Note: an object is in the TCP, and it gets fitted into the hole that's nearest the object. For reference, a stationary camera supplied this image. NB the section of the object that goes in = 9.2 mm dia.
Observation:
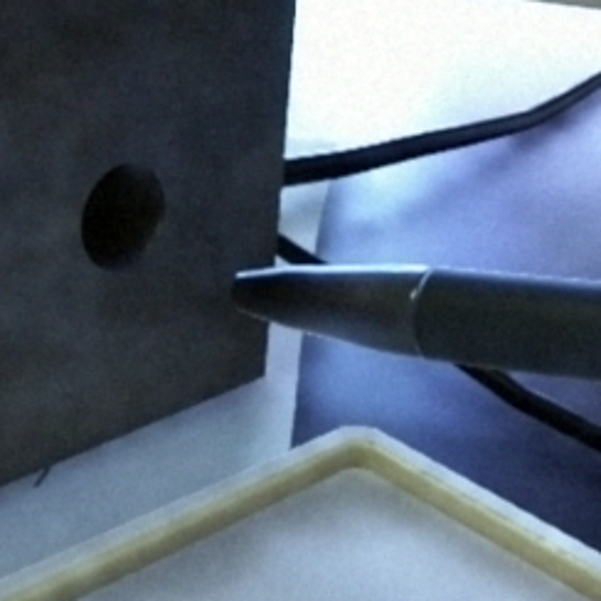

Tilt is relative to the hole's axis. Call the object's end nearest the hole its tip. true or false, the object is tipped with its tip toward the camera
true
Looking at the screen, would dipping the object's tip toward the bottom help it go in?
No
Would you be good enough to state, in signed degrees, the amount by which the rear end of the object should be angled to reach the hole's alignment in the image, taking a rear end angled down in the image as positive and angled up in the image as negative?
+14°
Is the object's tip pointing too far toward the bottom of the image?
Yes
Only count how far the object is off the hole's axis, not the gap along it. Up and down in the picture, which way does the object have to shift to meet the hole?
Up
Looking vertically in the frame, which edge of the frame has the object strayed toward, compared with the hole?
The bottom edge
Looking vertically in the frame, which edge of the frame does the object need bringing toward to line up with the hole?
The top edge
